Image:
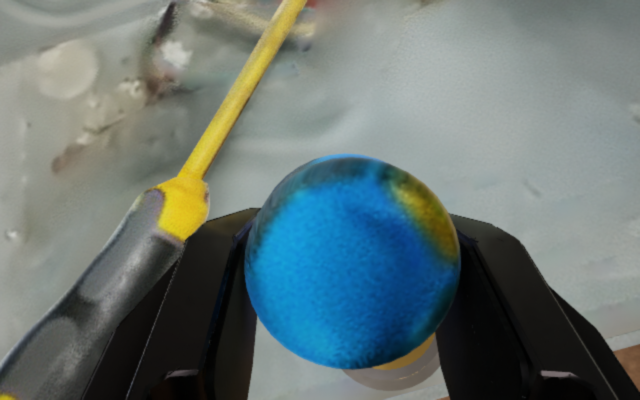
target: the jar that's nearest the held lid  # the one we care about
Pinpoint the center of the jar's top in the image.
(383, 313)

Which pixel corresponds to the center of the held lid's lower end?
(345, 242)

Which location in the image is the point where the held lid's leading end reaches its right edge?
(434, 235)

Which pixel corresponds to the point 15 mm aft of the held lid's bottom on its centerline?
(352, 264)

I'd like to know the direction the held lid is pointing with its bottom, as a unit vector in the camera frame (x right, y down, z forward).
[-0.02, -0.13, 0.99]

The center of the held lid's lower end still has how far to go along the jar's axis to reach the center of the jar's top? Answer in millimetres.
Hard to tell when looking along the axis: roughly 11 to 23 mm. A side view would help.

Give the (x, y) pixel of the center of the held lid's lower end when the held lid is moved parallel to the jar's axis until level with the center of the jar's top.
(356, 266)

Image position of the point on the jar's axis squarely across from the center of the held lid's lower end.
(378, 298)

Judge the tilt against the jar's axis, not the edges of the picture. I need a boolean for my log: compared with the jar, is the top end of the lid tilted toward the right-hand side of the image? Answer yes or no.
yes

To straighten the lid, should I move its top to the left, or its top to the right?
Top to the left

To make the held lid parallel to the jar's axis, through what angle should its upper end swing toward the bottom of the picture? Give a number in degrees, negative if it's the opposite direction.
-28

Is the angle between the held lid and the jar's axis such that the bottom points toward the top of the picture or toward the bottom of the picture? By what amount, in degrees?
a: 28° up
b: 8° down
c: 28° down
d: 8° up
a

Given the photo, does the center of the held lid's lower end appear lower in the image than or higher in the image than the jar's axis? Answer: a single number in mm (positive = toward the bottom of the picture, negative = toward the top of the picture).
-10.5

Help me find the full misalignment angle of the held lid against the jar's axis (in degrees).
30°
